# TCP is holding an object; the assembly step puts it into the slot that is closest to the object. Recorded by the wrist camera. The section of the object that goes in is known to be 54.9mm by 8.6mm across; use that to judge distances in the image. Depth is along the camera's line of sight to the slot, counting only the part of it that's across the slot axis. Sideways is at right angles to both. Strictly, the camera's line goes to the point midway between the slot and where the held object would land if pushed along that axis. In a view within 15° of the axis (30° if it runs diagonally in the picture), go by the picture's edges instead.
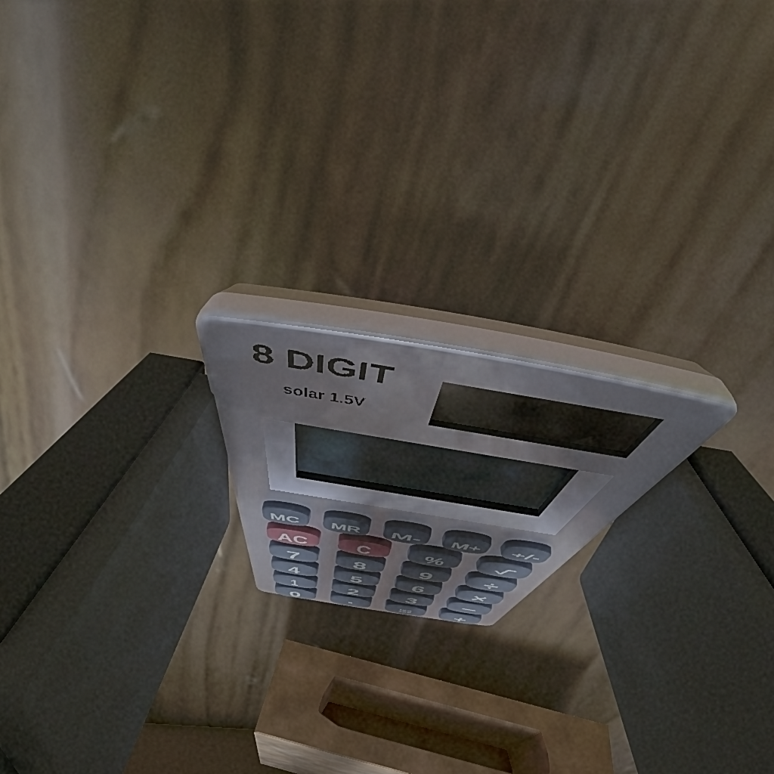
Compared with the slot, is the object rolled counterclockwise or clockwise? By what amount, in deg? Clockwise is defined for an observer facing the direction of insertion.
Counterclockwise, 6°
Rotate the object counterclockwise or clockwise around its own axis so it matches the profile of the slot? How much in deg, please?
Clockwise, 6°
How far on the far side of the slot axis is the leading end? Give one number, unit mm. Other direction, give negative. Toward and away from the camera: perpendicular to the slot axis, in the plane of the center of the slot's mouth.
+7.8
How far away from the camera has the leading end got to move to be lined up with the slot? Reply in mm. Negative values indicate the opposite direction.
-7.8
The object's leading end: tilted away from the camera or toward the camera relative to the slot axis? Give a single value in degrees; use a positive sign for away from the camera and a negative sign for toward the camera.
+5
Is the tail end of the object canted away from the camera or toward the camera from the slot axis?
Toward
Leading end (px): (375, 596)
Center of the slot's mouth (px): (434, 726)
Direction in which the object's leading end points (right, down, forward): [-0.13, 0.63, 0.76]
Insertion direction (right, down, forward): [-0.15, 0.70, 0.69]
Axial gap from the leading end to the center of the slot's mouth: 23.6 mm
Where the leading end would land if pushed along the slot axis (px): (364, 632)
